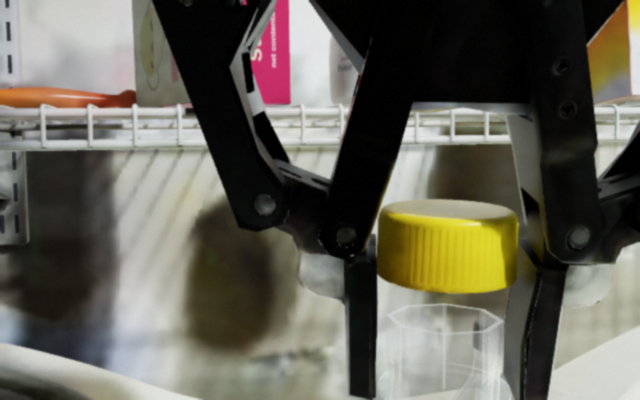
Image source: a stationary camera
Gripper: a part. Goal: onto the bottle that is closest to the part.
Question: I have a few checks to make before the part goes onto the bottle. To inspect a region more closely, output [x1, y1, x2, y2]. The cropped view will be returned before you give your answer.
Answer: [300, 160, 540, 400]
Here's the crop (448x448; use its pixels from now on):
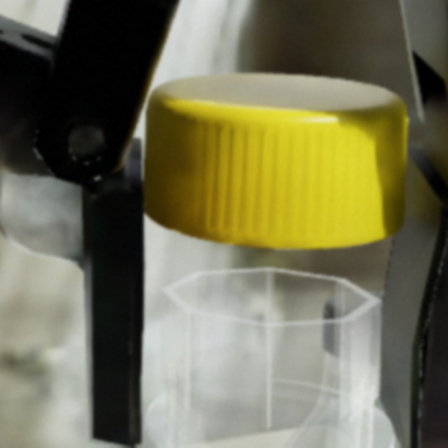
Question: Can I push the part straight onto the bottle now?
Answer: Not yet. Swing the part's rear end 3° away from the viewer, pivoting on its bottom. Then guide it straight on.
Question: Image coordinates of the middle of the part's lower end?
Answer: (270, 212)
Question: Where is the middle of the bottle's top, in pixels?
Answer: (269, 294)
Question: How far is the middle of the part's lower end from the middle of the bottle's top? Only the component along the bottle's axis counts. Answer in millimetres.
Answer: 11.1 mm
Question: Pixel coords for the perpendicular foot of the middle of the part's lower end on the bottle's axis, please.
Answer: (270, 214)
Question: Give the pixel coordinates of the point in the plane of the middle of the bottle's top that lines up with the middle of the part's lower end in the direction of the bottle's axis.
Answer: (269, 292)
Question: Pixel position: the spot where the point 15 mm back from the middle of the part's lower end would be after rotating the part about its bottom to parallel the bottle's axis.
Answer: (272, 103)
